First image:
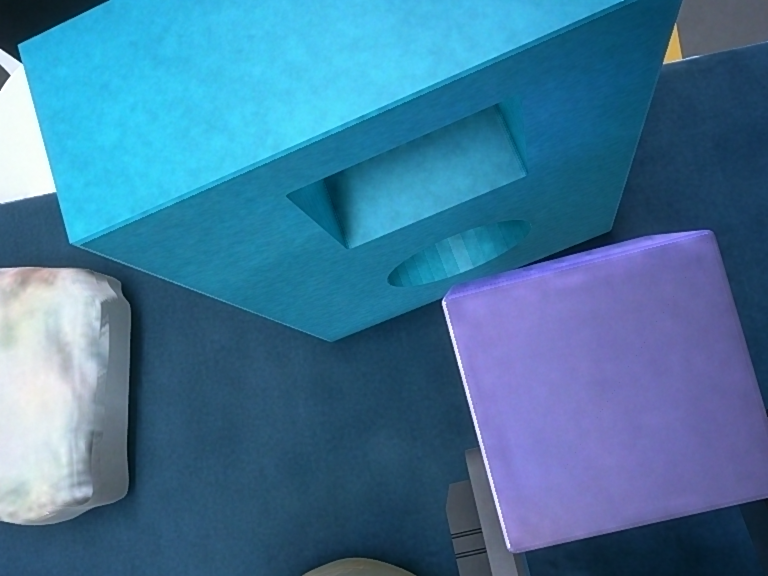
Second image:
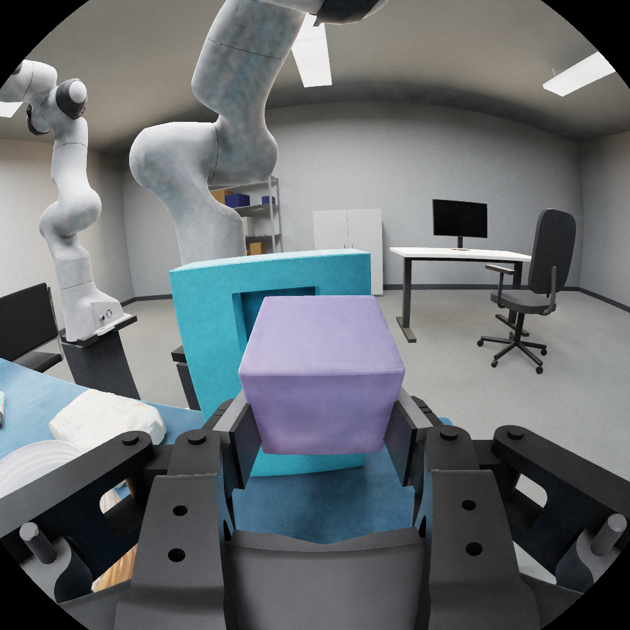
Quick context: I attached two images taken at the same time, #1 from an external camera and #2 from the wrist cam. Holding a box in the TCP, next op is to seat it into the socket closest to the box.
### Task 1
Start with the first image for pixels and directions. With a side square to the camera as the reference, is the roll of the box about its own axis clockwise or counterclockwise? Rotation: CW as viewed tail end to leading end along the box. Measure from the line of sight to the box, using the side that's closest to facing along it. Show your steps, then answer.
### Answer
Across its leading end, its midline runs from [445, 291] to [676, 228]
Square to the camera, that would run from [446, 290] to [678, 228]
So it's rolled about 6° clockwise
=> Clockwise
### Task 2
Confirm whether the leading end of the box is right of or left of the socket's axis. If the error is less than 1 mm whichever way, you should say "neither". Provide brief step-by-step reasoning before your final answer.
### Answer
Leading end at [558, 260], socket at [420, 183]
Gap along the axis ≈ 29.9 mm
Pushed straight in, it lands at [506, 140]
Its miss has a component of 96.2 px right
Scale that way ≈ 4.42 px/mm
Offset = 96.2 / 4.42 = 21.8 mm
=> Right
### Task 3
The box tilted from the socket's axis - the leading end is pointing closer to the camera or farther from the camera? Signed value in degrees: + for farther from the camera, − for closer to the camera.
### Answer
-14
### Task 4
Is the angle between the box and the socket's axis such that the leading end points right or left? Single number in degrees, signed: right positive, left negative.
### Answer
7
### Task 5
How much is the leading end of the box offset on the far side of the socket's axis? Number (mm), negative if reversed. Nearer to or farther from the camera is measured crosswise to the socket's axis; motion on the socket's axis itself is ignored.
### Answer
-4.0
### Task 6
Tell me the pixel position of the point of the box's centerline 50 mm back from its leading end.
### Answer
[619, 483]
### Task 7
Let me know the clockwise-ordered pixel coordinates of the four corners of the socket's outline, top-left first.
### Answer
[284, 195], [521, 93], [528, 175], [347, 249]
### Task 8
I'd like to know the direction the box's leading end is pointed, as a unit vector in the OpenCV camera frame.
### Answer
[-0.26, -0.96, -0.01]
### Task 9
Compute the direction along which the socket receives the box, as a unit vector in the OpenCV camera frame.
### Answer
[-0.33, -0.91, 0.24]
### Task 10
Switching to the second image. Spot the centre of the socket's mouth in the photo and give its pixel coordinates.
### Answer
[279, 330]
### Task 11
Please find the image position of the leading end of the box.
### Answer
[320, 339]
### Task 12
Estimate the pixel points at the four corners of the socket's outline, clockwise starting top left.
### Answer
[231, 293], [319, 285], [323, 363], [243, 370]
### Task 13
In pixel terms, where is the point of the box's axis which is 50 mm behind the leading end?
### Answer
[321, 422]
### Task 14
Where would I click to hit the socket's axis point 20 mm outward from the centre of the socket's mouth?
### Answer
[278, 343]
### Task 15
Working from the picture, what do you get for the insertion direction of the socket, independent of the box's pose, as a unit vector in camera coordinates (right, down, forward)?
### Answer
[-0.10, -0.30, 0.95]
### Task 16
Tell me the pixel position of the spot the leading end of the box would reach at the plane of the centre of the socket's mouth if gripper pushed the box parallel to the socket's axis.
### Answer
[314, 320]
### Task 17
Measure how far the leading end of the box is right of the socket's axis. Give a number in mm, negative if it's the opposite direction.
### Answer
21.8
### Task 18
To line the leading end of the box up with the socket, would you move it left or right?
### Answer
Left
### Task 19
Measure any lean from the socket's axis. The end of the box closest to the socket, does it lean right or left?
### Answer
It leans right.
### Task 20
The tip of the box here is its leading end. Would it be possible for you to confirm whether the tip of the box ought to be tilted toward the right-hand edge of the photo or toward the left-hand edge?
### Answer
It ought to be tilted toward the left-hand edge.
